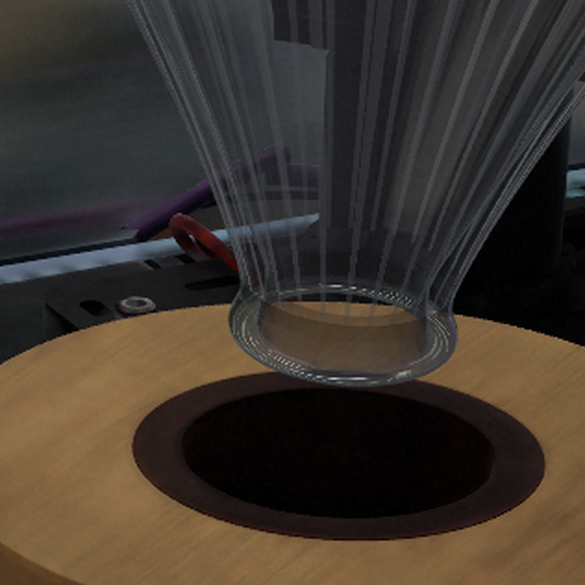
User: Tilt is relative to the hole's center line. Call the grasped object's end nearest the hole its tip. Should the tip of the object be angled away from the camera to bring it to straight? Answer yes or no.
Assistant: no
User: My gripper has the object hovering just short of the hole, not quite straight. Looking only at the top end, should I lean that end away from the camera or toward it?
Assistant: Away from the camera.
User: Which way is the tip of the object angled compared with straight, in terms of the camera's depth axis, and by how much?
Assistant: Away from the camera, 5°
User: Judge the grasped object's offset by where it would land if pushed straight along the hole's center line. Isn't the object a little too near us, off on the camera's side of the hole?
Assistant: Yes
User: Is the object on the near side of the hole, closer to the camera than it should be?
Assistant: Yes
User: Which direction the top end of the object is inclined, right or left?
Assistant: It is inclined to the right.
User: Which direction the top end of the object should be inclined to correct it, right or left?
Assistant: It should be inclined to the left.
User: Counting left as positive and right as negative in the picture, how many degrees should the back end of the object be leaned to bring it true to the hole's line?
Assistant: 3°
